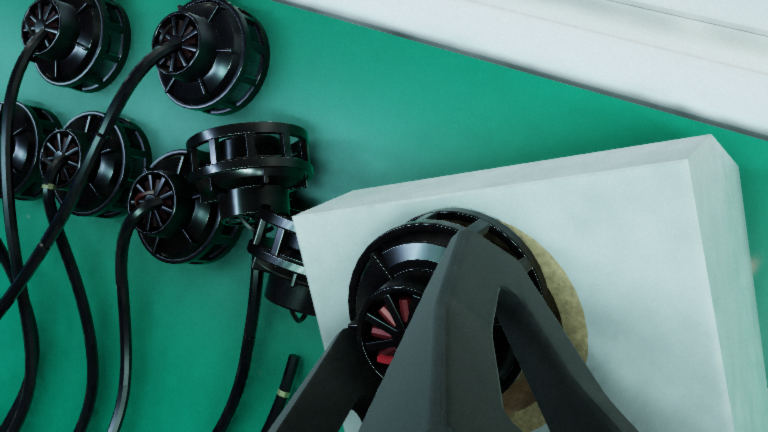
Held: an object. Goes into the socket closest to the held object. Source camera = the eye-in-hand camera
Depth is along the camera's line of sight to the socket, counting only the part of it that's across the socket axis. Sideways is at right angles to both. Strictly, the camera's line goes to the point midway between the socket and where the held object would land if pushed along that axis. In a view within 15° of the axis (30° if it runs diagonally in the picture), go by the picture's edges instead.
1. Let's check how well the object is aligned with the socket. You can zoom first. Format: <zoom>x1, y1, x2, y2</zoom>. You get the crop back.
<zoom>270, 32, 670, 432</zoom>
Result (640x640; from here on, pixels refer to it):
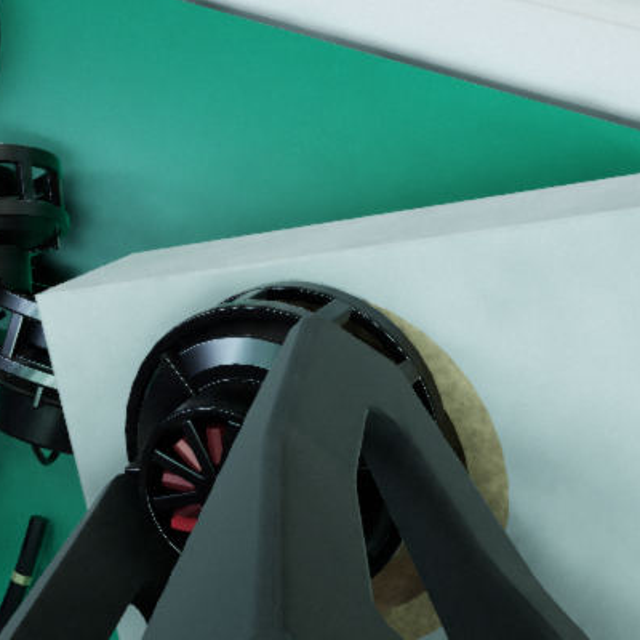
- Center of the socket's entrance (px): [320, 473]
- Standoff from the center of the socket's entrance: 0.7 mm
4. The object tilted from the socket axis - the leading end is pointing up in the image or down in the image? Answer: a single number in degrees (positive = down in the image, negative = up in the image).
-0.7
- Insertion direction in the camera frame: [0.47, -0.24, 0.85]
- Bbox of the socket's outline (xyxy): [186, 326, 469, 615]
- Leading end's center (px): [305, 422]
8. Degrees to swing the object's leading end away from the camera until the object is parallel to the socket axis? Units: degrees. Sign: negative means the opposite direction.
-0.3
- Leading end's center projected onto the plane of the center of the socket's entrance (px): [307, 420]
